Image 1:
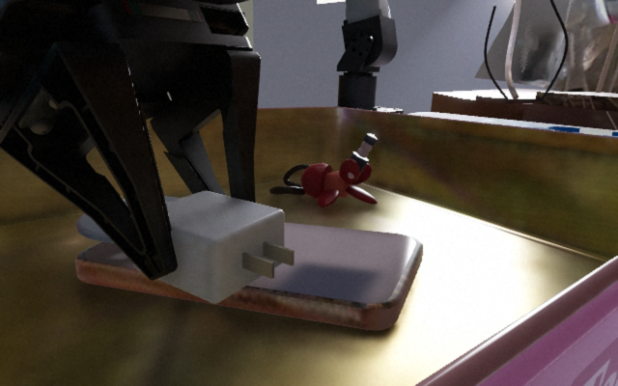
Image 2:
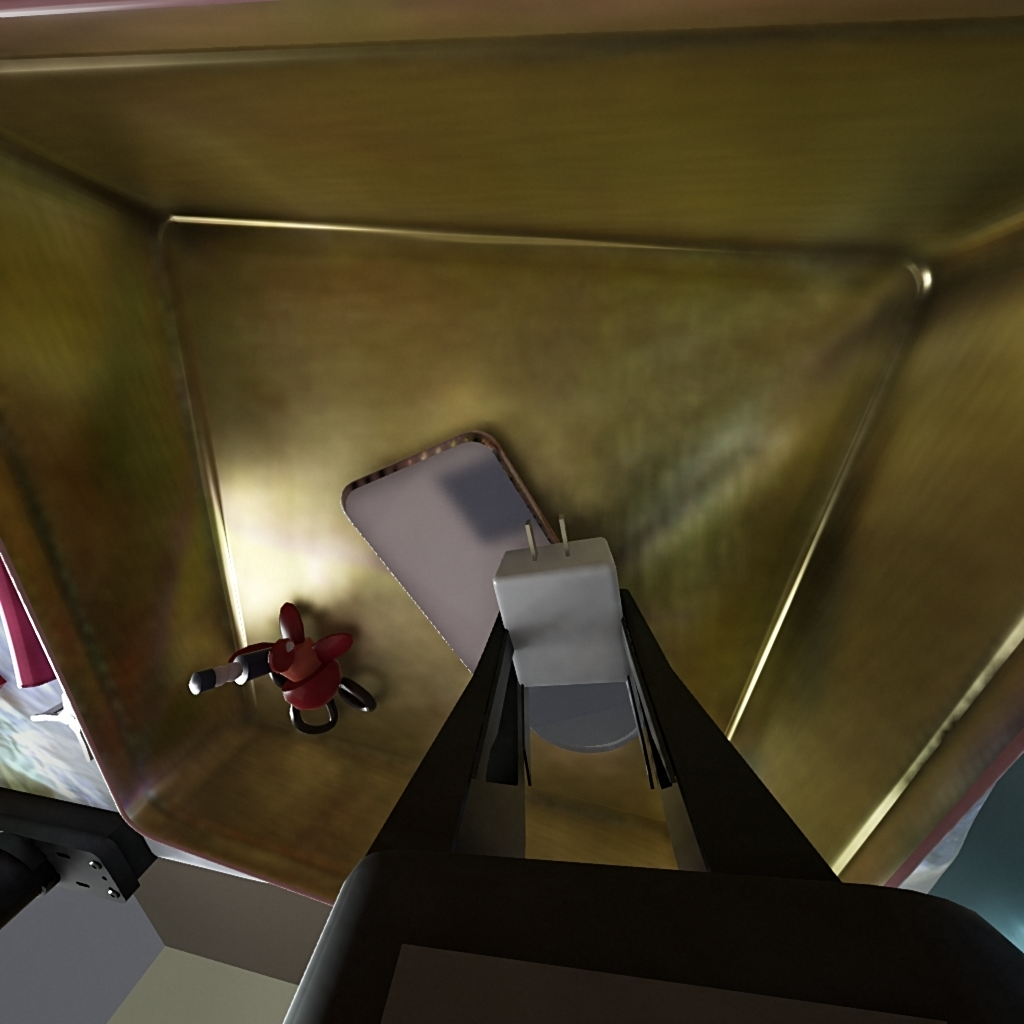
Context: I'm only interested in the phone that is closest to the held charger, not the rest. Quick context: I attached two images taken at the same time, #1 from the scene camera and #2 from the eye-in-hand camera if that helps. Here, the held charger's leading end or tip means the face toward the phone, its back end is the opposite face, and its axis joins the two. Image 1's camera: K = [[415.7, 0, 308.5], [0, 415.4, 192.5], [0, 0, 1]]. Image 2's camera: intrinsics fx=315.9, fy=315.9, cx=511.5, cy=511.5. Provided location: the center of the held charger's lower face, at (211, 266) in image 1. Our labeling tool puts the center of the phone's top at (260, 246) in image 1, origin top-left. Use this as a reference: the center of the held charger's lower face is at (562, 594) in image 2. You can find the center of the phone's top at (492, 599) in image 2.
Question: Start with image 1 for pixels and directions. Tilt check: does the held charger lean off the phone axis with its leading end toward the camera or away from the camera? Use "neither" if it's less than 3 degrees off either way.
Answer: neither

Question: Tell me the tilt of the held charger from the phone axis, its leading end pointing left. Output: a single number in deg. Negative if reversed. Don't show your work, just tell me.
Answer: -1

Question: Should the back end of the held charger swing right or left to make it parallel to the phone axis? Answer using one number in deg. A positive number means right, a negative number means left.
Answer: 1

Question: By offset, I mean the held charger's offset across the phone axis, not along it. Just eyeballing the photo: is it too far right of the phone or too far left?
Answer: It's too far left.

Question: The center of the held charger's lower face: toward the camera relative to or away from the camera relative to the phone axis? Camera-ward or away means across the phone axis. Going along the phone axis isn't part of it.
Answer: toward

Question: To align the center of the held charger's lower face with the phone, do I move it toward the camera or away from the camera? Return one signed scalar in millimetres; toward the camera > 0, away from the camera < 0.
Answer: -23.2
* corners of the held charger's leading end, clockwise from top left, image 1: (133, 270), (208, 237), (286, 263), (215, 307)
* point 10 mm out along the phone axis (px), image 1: (260, 226)
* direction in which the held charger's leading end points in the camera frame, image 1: [-0.02, 0.95, 0.30]
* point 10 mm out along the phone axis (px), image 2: (486, 612)
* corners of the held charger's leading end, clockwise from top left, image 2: (503, 549), (605, 535), (620, 637), (526, 644)
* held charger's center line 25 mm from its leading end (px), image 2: (562, 632)
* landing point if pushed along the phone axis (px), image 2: (562, 591)
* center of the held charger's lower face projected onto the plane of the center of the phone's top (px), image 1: (211, 271)

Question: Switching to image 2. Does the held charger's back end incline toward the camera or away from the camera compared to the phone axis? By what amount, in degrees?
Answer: 0 degrees
